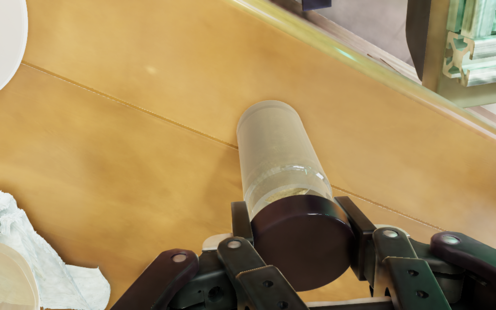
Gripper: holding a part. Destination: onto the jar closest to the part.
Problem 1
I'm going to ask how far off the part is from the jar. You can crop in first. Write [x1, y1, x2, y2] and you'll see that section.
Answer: [190, 150, 340, 300]
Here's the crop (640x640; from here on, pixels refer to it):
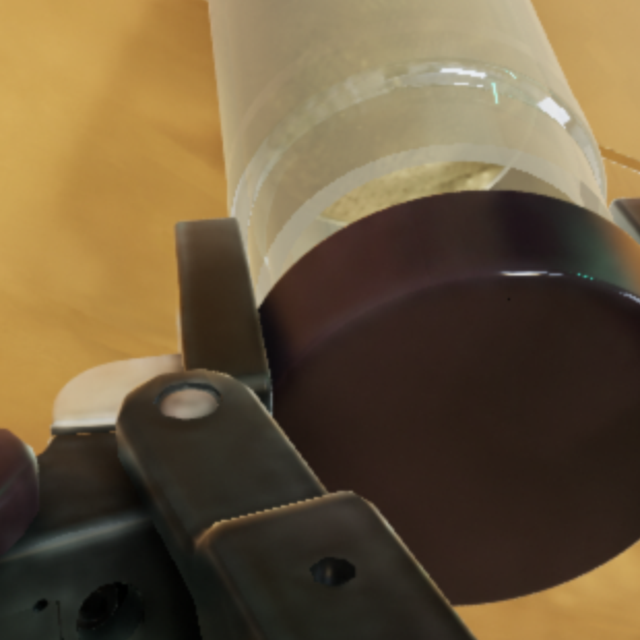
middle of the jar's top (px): (440, 295)
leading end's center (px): (457, 363)
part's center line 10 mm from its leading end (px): (478, 438)
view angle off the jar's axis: 43°
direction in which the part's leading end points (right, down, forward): [-0.08, -0.52, 0.85]
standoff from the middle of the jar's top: 7.3 mm
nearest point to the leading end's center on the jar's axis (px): (453, 344)
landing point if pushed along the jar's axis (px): (443, 314)
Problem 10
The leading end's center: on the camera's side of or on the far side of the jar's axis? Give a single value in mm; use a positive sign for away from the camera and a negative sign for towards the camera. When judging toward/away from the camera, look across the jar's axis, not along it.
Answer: +2.7
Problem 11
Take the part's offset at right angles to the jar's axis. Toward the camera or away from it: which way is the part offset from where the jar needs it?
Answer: Away
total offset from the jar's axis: 2.7 mm
